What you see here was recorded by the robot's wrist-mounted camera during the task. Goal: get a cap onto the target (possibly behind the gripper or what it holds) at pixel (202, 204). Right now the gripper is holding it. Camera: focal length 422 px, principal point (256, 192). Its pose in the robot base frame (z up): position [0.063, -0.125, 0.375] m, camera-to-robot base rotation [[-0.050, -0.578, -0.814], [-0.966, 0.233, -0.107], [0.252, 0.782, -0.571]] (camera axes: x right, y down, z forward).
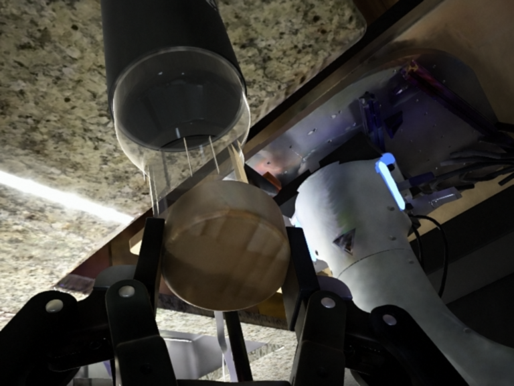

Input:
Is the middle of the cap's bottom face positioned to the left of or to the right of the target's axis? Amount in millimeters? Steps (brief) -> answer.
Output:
Leading end at (225, 230), target at (202, 204)
Gap along the axis ≈ 15.3 mm
Pushed straight on, it lands at (218, 201)
Its miss has a component of 15.8 px to the right
Scale that way ≈ 2.3 px/mm
Offset = 15.8 / 2.3 = 6.9 mm
=> Right, 6.9 mm
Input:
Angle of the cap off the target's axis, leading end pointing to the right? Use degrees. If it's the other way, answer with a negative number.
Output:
8
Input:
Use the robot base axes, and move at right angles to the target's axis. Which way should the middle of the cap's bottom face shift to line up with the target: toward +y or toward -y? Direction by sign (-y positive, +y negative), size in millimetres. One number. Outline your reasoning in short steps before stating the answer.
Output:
Move to the right ≈ -6.9 mm, along [-0.01, -1.00, 0.00]
Move away from the viewer ≈ -0.3 mm, along [-1.00, 0.01, 0.00]
y: -6.9 × -1.0 + -0.3 × 0.01 = 6.9 mm
=> -6.9
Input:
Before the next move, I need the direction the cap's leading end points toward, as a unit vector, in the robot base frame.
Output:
[-0.37, -0.14, -0.92]
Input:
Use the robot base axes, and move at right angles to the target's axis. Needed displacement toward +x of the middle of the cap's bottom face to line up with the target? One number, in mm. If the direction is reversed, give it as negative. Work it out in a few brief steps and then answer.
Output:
Move to the right ≈ -6.9 mm, along [-0.01, -1.00, 0.00]
Move away from the viewer ≈ -0.3 mm, along [-1.00, 0.01, 0.00]
x: -6.9 × -0.01 + -0.3 × -1.0 = 0.4 mm
=> 0.4
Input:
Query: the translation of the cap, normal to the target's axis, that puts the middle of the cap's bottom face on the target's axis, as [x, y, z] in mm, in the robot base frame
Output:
[0.3, 6.9, 0.0]
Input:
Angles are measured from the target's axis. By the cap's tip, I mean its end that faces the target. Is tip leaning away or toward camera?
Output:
away
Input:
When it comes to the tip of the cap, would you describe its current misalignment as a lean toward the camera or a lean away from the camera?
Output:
Away
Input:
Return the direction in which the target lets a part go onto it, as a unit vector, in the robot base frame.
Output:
[0.00, 0.00, -1.00]
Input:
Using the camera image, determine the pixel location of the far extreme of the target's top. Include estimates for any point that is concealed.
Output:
(209, 229)
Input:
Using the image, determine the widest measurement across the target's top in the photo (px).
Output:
99 px
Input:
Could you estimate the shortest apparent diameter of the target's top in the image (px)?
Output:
57 px
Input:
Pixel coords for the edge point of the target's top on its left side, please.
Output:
(153, 216)
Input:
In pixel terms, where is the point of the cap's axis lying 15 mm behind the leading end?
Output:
(226, 253)
